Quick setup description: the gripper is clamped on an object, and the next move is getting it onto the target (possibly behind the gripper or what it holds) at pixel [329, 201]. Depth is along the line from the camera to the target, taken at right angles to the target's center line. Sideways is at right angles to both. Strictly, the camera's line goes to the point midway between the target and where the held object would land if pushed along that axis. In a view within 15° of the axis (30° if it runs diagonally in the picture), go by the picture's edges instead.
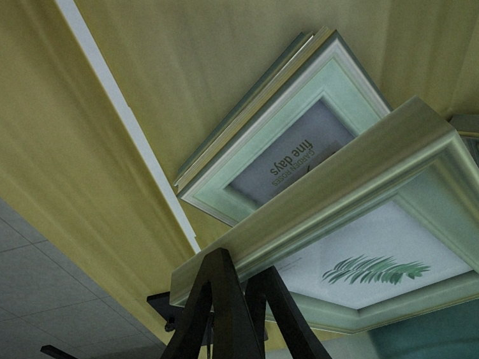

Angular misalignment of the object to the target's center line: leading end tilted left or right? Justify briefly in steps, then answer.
Leading end at [360, 261]
10 mm back along its center line: [366, 276]
If it were straight, that would be at [367, 274]
The difference has a component of 1.3 px left
At about 1.69 px/mm, that's 1.3 / 1.69 = 0.8 mm
Its back end leans asin(0.8 / 10) = 5° that way, so its leading end points right
So: right
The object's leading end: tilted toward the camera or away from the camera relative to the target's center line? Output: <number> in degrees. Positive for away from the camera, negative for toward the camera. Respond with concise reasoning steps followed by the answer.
Leading end at [360, 261]
10 mm back along its center line: [366, 276]
If it were straight, that would be at [367, 274]
The difference has a component of 1.0 px away from the camera
At about 0.79 px/mm, that's 1.0 / 0.79 = 1.3 mm
Its back end leans asin(1.3 / 10) = 7° that way, so its leading end points toward the camera
So: -7
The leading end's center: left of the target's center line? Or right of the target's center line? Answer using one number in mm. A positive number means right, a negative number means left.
-2.0
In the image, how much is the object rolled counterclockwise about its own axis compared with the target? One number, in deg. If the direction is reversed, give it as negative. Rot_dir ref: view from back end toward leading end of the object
+2
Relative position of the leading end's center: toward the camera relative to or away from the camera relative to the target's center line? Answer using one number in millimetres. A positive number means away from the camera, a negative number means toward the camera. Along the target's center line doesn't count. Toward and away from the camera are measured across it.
+5.7
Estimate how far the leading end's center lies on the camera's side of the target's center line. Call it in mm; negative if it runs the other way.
-5.7
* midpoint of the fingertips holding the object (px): [240, 259]
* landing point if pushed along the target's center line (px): [329, 206]
